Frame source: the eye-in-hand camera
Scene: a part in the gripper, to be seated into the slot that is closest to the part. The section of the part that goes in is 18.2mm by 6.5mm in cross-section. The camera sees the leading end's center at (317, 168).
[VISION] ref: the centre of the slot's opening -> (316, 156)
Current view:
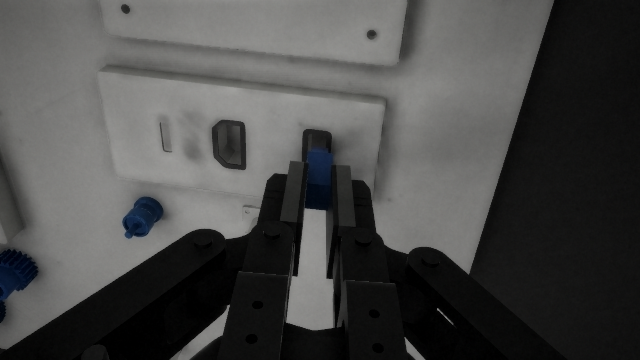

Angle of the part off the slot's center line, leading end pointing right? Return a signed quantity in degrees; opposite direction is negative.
-6
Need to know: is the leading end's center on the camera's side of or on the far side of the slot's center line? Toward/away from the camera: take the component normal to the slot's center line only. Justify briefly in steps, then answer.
Leading end at (317, 168), slot at (316, 156)
Gap along the axis ≈ 6.5 mm
Pushed straight in, it lands at (320, 160)
Its miss has a component of 2.8 px away from the camera
Scale that way ≈ 2.1 px/mm
Offset = 2.8 / 2.1 = 1.3 mm
=> Far side
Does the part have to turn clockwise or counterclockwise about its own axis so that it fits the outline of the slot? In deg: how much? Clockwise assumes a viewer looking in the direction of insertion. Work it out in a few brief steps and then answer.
Across its leading end, its midline runs from (309, 167) to (325, 169)
Matched to the slot, that would run from (309, 167) to (325, 168)
So it's rolled about 2° clockwise
=> 2° counterclockwise
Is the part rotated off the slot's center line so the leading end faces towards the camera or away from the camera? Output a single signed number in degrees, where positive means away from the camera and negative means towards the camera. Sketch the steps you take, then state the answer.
Leading end at (317, 168)
20 mm back along its center line: (317, 189)
If it were straight, that would be at (309, 196)
The difference has a component of 8.3 px towards the camera
At about 2.26 px/mm, that's 8.3 / 2.26 = 3.7 mm
Its rear end leans asin(3.7 / 20) = 11° that way, so its leading end points away from the camera
=> 11
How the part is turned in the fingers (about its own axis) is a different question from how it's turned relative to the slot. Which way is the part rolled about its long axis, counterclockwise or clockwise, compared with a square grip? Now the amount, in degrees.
1° clockwise
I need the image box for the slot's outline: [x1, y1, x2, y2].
[305, 133, 326, 177]
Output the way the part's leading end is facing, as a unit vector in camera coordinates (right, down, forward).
[0.00, -0.40, 0.92]
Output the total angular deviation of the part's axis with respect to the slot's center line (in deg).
12
